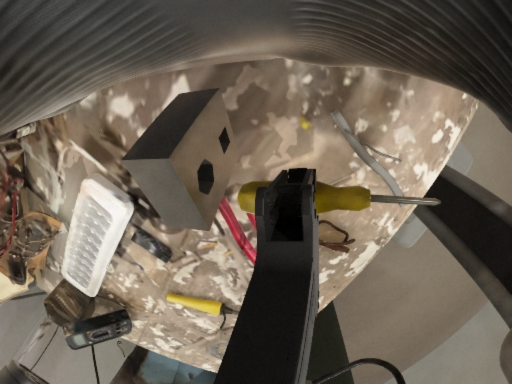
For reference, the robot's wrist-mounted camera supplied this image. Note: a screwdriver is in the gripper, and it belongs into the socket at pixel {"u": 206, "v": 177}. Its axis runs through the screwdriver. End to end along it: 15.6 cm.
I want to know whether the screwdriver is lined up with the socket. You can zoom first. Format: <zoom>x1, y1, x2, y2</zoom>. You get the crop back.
<zoom>190, 50, 440, 300</zoom>
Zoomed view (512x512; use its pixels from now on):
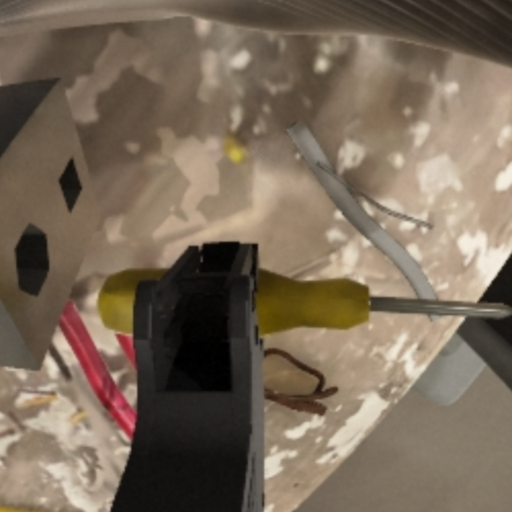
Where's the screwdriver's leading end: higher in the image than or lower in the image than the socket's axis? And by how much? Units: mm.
lower, 15 mm
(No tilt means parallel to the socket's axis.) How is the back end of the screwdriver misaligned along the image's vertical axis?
Tilted up
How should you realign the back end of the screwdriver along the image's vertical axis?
Tilt it down
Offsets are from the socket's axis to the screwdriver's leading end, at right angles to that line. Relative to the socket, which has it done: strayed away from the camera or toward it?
away
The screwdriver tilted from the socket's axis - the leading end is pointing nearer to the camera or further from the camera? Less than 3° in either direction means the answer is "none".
further
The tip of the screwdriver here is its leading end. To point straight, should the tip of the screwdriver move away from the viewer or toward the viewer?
toward
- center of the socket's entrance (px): x=33, y=260
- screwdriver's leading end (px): x=103, y=303
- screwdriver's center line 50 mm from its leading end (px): x=232, y=304
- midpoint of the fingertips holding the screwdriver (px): x=236, y=295
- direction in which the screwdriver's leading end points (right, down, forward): [-0.94, 0.00, 0.35]
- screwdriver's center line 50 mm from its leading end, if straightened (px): x=233, y=310
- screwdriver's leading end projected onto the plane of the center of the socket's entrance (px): x=53, y=300
